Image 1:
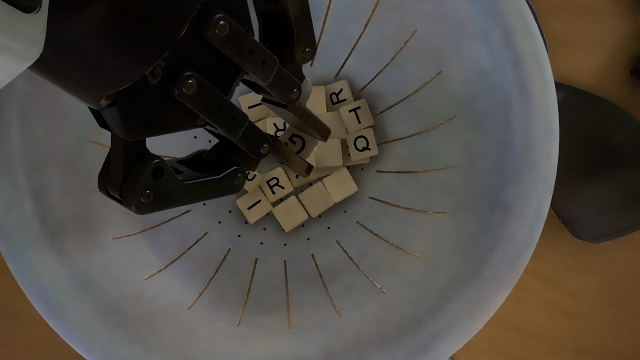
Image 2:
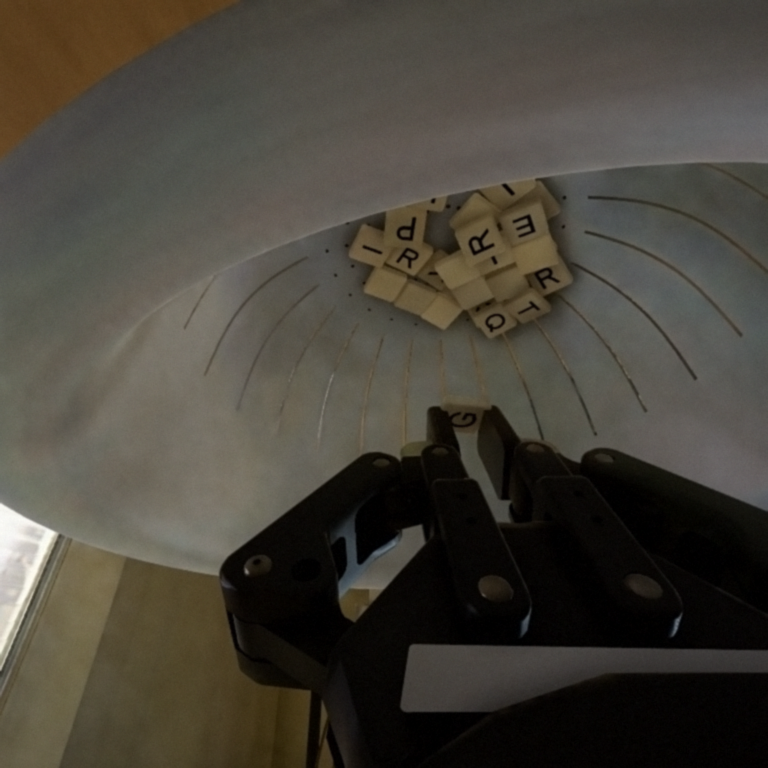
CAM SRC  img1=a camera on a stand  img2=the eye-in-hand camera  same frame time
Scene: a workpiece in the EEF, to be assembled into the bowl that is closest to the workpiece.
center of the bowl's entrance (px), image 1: [277, 140]
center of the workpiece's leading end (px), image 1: [296, 146]
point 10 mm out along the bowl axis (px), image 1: [276, 138]
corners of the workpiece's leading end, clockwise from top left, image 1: [294, 122], [320, 144], [298, 171], [271, 148]
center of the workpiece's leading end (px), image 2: [460, 410]
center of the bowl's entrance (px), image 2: [459, 368]
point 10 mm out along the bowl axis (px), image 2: [462, 388]
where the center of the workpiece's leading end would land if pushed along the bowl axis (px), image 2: [457, 384]
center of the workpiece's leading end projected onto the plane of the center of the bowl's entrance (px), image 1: [295, 150]

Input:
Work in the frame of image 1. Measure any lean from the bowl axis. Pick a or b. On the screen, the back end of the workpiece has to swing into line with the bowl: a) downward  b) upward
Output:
a

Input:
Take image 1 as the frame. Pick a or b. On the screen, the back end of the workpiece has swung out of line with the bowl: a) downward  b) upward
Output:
b

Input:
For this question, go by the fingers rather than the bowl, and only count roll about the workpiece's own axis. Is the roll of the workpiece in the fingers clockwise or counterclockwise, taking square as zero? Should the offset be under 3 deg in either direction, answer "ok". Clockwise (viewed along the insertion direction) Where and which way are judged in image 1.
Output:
clockwise

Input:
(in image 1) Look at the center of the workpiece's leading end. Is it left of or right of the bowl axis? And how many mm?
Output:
10.6 mm right

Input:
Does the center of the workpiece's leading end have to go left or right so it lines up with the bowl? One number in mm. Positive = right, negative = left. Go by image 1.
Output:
-10.6

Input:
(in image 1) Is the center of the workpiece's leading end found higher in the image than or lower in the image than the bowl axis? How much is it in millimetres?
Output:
5.2 mm lower

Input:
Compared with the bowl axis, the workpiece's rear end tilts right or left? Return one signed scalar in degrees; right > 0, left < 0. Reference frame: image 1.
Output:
-5

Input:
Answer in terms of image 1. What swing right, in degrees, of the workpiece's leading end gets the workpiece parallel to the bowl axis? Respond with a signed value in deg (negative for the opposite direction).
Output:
-5

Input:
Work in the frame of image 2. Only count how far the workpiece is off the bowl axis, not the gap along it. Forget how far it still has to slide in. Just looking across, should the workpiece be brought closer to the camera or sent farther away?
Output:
closer

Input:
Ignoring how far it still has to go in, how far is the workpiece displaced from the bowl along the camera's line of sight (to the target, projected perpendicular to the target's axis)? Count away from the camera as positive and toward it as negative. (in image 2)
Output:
+11.6 mm
